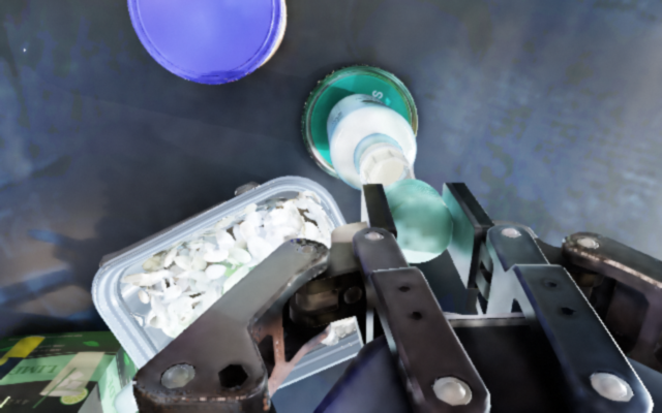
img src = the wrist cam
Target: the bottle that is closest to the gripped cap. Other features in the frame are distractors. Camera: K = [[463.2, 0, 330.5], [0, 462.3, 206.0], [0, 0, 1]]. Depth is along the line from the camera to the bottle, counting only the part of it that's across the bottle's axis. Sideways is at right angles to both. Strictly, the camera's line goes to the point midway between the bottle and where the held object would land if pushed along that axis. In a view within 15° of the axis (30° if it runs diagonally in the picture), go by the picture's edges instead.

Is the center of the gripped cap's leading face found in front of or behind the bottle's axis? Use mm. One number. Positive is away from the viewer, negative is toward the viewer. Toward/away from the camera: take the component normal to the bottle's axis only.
7
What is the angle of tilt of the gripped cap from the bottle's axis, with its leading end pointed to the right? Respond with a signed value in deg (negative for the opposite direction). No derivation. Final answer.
2
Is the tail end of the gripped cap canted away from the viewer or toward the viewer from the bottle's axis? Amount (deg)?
2° away
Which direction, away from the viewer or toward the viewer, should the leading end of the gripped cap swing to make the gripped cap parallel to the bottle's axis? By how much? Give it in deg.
2° away
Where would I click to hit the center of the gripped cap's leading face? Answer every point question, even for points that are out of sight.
(407,209)
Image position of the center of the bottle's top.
(391,181)
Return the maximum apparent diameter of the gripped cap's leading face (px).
66
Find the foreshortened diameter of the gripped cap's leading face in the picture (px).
60
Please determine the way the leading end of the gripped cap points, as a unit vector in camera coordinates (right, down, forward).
[-0.02, -0.35, 0.94]
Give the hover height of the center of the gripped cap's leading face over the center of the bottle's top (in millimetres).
20
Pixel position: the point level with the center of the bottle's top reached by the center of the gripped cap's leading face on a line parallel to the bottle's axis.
(398,194)
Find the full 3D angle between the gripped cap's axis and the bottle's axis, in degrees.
2
